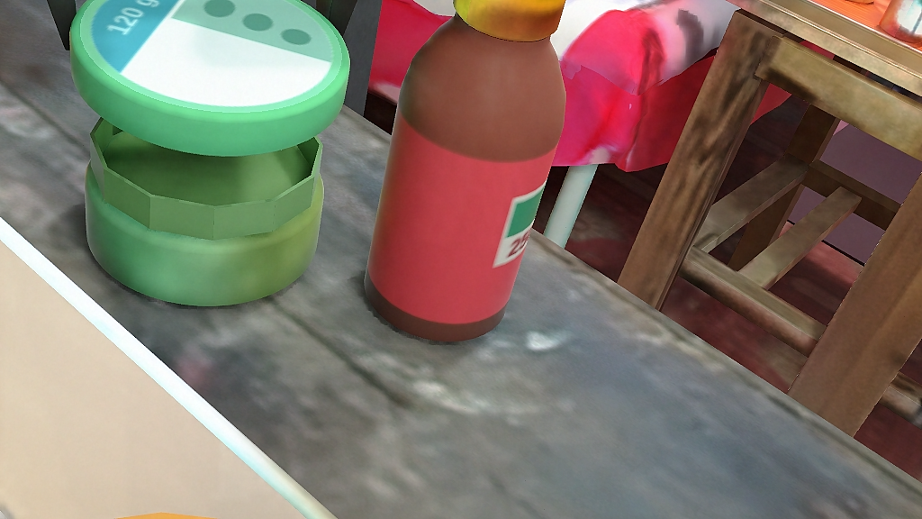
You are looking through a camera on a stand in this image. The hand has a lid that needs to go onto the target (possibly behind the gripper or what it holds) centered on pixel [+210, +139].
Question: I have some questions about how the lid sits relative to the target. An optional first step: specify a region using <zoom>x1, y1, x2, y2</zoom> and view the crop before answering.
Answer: <zoom>20, 0, 420, 400</zoom>
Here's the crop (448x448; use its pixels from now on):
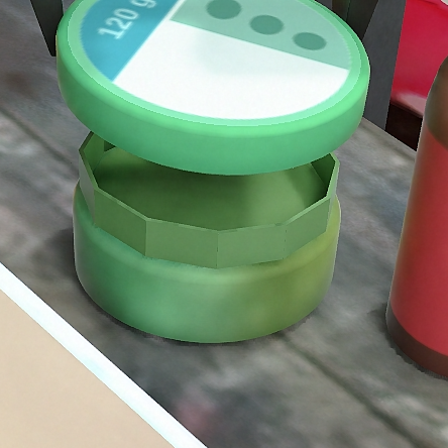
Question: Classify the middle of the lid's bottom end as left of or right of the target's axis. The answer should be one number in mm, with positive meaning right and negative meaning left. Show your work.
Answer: Bottom at (216, 87), target at (213, 156)
Gap along the axis ≈ 30.0 mm
Pushed straight on, it lands at (211, 170)
Its miss has a component of 1.2 px left
Scale that way ≈ 3.23 px/mm
Offset = 1.2 / 3.23 = 0.4 mm
Answer: -0.4
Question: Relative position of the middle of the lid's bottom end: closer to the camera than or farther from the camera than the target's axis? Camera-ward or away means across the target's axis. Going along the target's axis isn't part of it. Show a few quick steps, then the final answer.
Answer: Bottom at (216, 87), target at (213, 156)
Gap along the axis ≈ 30.0 mm
Pushed straight on, it lands at (211, 170)
Its miss has a component of 14.4 px closer to the camera
Scale that way ≈ 1.75 px/mm
Offset = 14.4 / 1.75 = 8.2 mm
Answer: closer
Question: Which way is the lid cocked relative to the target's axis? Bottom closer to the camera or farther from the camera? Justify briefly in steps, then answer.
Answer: If it were straight, the lid would be seen about 60° from end-on
It's seen about 57° from end-on
Its tail end leans 60 - 57 = 3° closer to the camera, so its bottom points farther from the camera
Answer: farther
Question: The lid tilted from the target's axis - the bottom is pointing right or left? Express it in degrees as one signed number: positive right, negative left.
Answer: -1
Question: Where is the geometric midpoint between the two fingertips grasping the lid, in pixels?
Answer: (211, 56)
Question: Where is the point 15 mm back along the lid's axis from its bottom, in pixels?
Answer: (219, 44)
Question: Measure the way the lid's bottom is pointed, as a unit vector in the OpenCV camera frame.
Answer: [-0.23, 0.72, 0.65]
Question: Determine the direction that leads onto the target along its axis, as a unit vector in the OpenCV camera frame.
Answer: [-0.20, 0.76, 0.62]
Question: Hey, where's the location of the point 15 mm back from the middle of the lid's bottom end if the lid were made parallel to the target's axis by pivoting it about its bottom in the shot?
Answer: (218, 43)
